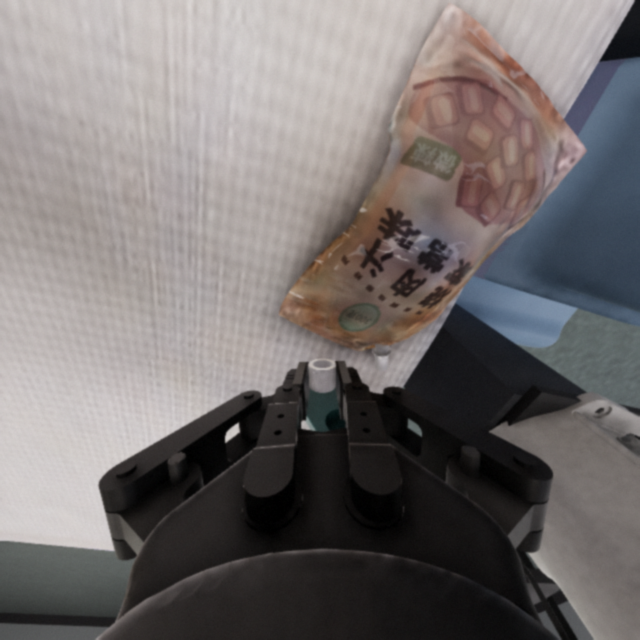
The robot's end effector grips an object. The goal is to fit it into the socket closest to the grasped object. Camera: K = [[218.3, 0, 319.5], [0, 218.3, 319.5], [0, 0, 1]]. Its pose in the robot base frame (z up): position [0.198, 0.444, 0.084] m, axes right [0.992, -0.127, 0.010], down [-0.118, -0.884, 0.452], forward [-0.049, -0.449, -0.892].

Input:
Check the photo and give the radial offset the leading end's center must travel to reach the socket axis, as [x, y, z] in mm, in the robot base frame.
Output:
[8.2, 0.0, 4.3]

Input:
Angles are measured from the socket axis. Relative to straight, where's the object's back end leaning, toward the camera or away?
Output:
It's leaning away from the camera.

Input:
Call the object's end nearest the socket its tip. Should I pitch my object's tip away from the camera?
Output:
Yes.

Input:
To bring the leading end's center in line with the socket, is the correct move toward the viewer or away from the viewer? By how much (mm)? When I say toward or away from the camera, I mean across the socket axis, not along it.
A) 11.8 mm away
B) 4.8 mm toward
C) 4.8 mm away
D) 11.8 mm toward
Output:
B

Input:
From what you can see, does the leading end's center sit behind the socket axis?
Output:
Yes

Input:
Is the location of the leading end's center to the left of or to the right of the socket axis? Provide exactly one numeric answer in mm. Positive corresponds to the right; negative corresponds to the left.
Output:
-7.9

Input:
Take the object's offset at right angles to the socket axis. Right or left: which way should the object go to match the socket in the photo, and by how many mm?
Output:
Right, 7.9 mm

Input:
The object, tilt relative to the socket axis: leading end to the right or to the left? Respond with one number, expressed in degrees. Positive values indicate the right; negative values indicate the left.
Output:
-7.9

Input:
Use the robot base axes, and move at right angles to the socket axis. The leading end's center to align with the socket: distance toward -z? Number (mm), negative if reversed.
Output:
-4.3

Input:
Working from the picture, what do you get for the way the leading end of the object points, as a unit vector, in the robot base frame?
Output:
[-0.12, -0.96, 0.26]

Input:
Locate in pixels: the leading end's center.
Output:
(322,386)

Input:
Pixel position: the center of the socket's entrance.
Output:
(338,420)

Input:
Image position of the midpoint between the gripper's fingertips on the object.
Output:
(322,378)

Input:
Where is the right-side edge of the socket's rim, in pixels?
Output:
(351,418)

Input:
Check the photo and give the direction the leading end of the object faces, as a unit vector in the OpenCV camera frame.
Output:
[0.00, 0.98, 0.21]

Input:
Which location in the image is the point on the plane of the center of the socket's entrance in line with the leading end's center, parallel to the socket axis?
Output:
(327,416)

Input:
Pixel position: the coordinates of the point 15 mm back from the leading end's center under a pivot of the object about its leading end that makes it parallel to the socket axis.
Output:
(319,369)

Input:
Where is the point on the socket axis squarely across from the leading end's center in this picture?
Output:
(334,389)
